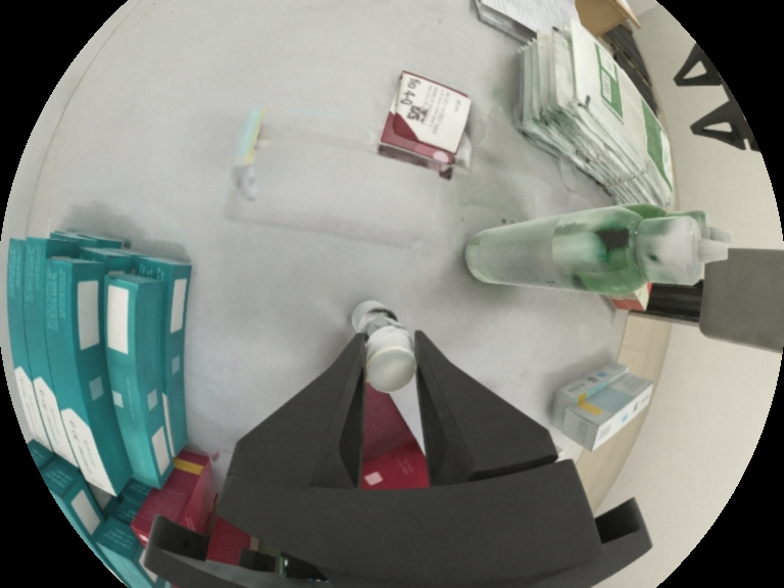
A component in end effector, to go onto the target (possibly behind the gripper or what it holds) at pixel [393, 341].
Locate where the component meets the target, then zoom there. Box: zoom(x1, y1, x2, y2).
zoom(340, 290, 450, 400)
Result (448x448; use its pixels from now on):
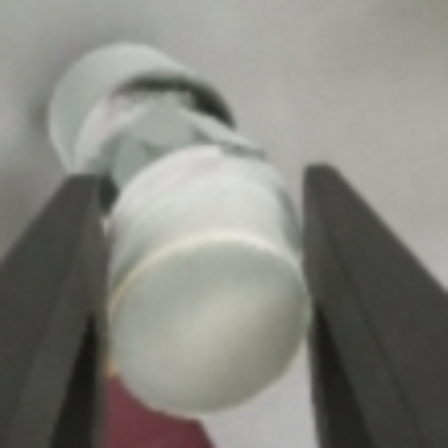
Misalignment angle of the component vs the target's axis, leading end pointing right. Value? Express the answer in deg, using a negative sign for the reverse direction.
12
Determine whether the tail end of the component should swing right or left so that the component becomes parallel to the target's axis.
Right
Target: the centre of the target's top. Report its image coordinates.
[215, 208]
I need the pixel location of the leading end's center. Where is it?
[199, 232]
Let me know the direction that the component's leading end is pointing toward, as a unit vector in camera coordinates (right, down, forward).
[-0.03, -0.11, 0.99]
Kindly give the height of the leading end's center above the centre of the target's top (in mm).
5.8 mm
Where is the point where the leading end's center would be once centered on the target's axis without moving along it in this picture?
[228, 221]
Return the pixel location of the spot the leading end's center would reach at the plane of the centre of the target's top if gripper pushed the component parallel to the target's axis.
[188, 219]
